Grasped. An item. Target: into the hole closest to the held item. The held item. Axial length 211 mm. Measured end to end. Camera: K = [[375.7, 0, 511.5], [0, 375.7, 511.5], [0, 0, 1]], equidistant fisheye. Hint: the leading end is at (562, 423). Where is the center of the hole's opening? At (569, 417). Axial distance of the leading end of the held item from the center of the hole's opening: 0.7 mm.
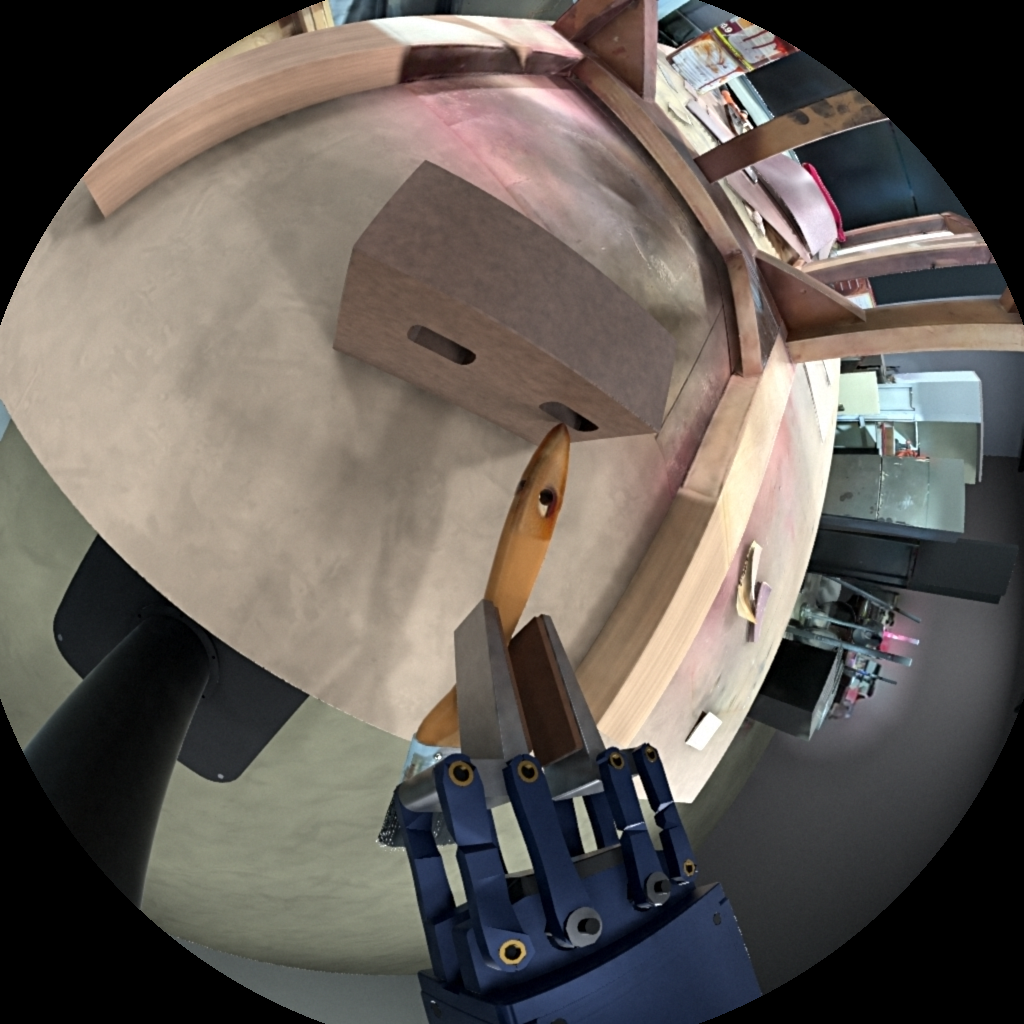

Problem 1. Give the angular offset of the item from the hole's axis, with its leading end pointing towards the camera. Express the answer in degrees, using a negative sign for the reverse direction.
0
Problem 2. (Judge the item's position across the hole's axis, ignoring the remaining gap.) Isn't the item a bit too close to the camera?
No
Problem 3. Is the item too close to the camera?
No.
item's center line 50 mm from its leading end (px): (524, 540)
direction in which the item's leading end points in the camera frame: [0.32, -0.94, 0.10]
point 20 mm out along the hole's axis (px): (554, 463)
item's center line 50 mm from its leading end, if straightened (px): (524, 540)
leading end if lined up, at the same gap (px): (568, 419)
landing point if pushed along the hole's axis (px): (563, 422)
